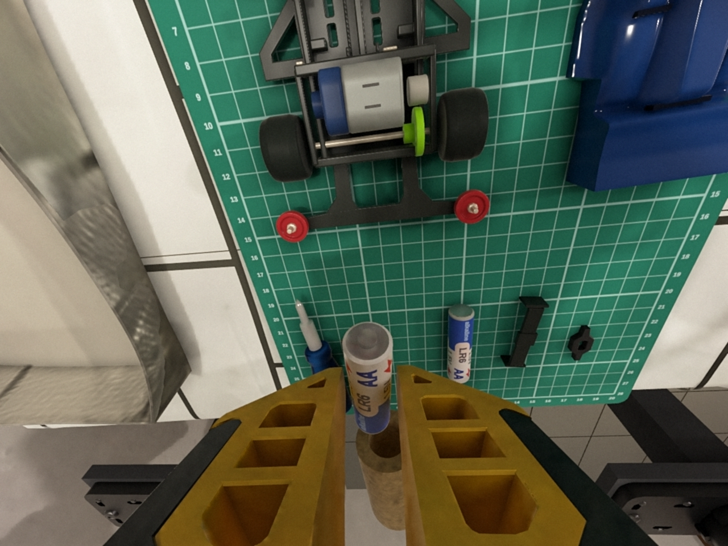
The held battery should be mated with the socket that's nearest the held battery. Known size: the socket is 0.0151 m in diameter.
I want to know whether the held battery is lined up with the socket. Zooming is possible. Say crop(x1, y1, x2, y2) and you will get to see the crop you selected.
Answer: crop(270, 310, 480, 520)
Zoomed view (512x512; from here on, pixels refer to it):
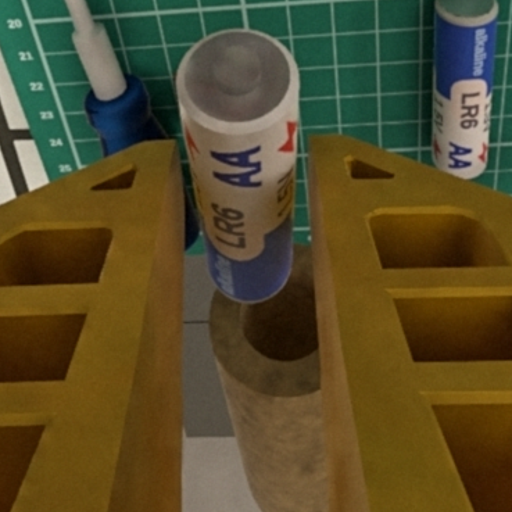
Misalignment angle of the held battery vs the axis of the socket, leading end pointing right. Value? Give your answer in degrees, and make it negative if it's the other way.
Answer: -3
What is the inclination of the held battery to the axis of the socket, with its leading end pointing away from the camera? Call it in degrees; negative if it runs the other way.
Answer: +14
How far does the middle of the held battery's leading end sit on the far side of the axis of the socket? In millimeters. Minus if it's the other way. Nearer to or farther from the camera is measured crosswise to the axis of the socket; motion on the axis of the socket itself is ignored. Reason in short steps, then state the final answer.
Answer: Leading end at (249, 259), socket at (285, 312)
Gap along the axis ≈ 16.2 mm
Pushed straight in, it lands at (261, 320)
Its miss has a component of 3.2 px towards the camera
Scale that way ≈ 6.11 px/mm
Offset = 3.2 / 6.11 = 0.5 mm
Final answer: -0.5
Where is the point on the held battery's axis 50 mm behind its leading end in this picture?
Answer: (236, 70)
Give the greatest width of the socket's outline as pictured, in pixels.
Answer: 93 px
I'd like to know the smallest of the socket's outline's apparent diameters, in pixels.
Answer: 91 px
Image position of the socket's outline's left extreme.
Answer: (240, 321)
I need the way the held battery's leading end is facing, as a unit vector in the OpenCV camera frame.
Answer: [0.05, 0.73, 0.68]
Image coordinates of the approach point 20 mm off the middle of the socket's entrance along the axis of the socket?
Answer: (273, 235)
